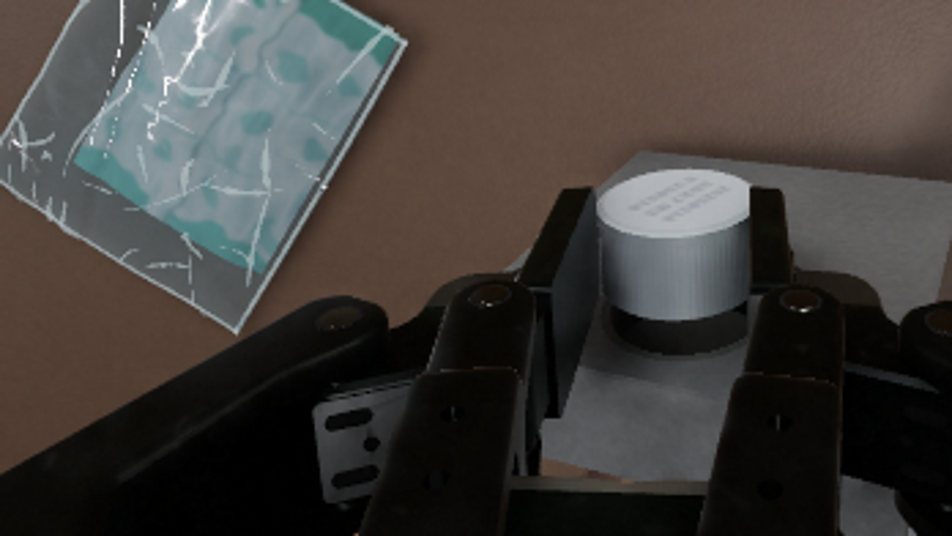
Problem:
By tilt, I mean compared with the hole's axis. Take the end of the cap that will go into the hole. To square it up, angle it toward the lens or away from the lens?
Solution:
Away from the lens

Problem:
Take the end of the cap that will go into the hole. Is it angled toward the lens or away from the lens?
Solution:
Toward the lens

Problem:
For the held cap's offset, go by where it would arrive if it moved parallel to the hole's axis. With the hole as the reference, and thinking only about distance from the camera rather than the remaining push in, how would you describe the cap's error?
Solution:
Closer to the camera than the target

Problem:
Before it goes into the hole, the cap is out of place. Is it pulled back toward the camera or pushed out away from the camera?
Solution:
Pulled back

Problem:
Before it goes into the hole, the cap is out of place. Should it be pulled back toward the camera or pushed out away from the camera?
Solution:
Pushed out
